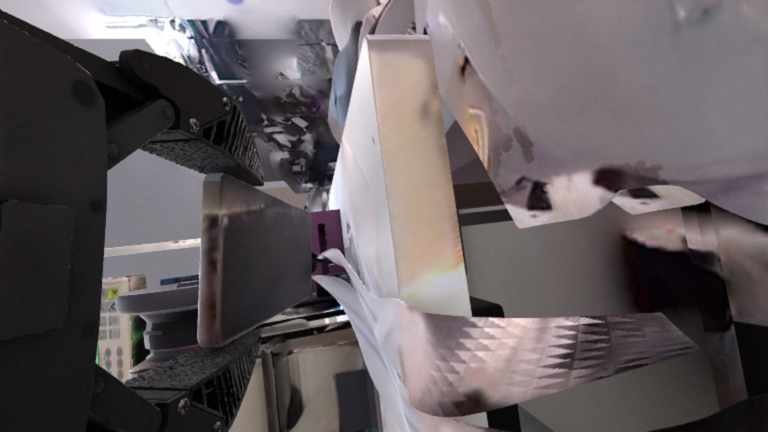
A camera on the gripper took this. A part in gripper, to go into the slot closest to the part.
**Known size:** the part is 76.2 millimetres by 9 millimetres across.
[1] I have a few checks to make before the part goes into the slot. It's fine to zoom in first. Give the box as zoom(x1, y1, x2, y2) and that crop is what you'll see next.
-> zoom(200, 110, 490, 400)
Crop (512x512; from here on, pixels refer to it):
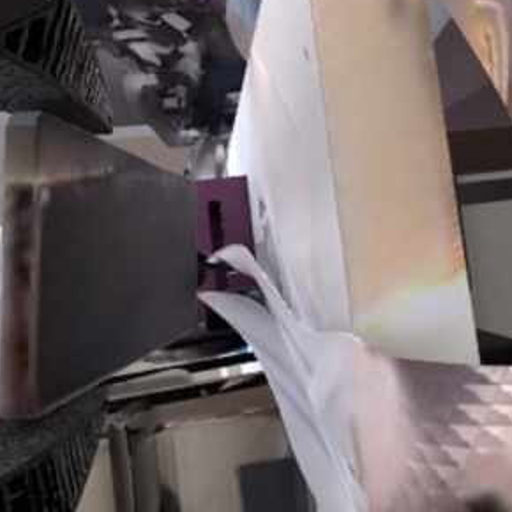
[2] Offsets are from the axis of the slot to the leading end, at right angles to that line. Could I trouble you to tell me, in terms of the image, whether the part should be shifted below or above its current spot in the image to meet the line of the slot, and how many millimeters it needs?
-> Above, 6.7 mm
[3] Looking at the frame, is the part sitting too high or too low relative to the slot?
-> Too low
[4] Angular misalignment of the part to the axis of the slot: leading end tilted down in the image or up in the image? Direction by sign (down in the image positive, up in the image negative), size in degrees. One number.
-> -1
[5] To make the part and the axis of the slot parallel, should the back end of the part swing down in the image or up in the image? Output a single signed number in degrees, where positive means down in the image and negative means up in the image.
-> -1
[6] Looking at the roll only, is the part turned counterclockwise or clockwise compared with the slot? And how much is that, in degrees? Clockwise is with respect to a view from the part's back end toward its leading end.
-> 6° clockwise
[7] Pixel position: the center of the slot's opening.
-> [218, 246]
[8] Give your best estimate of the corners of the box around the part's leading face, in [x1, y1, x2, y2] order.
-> [180, 185, 197, 325]
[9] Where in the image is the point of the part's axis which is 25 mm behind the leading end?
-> [176, 255]
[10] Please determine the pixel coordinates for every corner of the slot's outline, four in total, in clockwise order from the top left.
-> [207, 200], [220, 199], [230, 292], [216, 294]
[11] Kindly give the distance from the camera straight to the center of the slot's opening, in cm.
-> 52.0 cm
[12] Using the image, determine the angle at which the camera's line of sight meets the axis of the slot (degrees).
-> 1
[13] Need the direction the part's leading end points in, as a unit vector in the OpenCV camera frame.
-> [0.03, 0.10, 0.99]
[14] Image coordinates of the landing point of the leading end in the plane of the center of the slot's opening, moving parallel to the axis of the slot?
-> [195, 254]
